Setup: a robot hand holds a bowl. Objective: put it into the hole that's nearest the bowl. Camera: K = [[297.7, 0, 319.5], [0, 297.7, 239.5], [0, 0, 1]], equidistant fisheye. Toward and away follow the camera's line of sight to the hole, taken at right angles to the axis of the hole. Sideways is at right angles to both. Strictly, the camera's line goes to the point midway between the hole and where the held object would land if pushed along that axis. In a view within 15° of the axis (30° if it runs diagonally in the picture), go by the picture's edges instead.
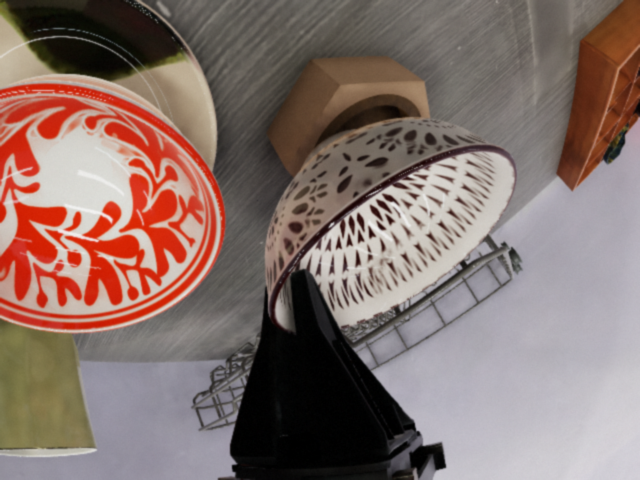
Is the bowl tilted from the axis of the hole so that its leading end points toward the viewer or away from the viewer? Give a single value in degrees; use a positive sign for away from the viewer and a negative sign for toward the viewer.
1
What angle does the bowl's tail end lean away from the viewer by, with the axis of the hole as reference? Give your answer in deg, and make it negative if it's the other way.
-1
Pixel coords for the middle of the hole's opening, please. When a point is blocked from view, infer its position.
[370, 151]
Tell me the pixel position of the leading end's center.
[342, 167]
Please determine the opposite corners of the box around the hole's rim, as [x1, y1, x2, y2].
[321, 105, 413, 189]
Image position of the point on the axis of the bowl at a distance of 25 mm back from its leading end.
[367, 202]
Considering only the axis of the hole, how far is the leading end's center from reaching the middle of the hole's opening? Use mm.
1.6 mm
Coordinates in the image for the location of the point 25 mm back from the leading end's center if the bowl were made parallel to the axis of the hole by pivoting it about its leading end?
[367, 202]
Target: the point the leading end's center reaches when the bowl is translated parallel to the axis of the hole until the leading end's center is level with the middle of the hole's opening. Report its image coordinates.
[341, 165]
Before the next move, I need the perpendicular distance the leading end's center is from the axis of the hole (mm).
17.4 mm
